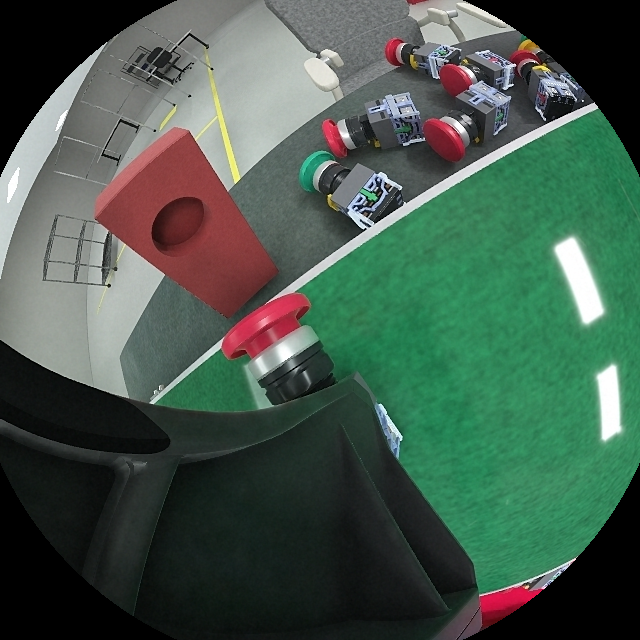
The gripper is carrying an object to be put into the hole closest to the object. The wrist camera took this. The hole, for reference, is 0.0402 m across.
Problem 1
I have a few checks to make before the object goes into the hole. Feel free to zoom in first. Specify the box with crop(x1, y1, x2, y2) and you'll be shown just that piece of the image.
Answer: crop(80, 140, 400, 460)
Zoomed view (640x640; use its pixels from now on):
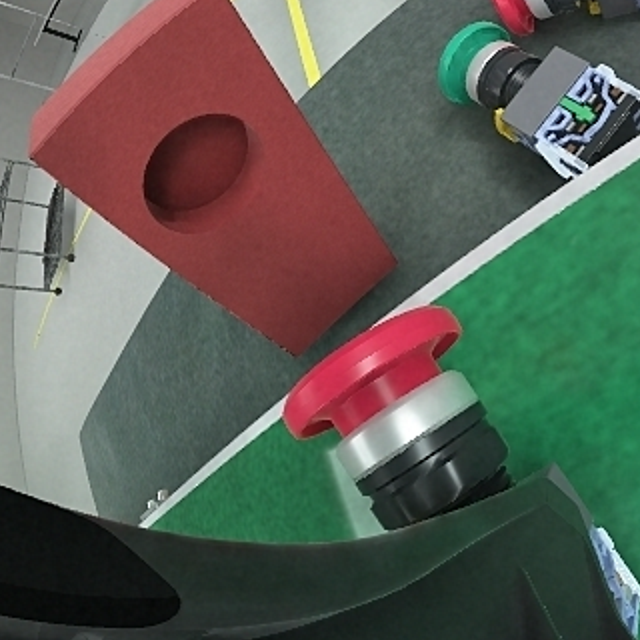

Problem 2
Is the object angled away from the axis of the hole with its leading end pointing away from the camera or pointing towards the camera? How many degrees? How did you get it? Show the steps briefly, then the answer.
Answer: If it were straight, the object would be seen about 58° from end-on
It's seen about 77° from end-on
Its back end leans 77 - 58 = 19° away from the camera, so its leading end points towards the camera
Answer: towards, 19 degrees

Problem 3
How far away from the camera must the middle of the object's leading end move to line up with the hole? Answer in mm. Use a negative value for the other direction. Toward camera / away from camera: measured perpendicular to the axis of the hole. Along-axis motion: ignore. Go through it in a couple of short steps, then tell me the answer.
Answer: Leading end at [359, 352], hole at [205, 176]
Gap along the axis ≈ 83.7 mm
Pushed straight in, it lands at [217, 173]
Its miss has a component of 4.9 px away from the camera
Scale that way ≈ 2.67 px/mm
Offset = 4.9 / 2.67 = 1.8 mm
Answer: -1.8

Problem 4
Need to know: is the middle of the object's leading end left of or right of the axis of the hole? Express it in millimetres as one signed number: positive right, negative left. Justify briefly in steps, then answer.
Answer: Leading end at [359, 352], hole at [205, 176]
Gap along the axis ≈ 83.7 mm
Pushed straight in, it lands at [217, 173]
Its miss has a component of 10.9 px right
Scale that way ≈ 3.31 px/mm
Offset = 10.9 / 3.31 = 3.3 mm
Answer: 3.3

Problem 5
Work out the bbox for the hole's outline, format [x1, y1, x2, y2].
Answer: [143, 113, 265, 233]

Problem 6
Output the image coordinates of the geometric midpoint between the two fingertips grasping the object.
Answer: [487, 526]

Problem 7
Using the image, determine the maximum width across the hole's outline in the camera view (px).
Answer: 133 px

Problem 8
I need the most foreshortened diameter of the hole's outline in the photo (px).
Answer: 107 px

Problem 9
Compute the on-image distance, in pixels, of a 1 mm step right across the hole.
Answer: 3.3

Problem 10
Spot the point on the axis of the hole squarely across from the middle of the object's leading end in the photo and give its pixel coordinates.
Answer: [343, 359]
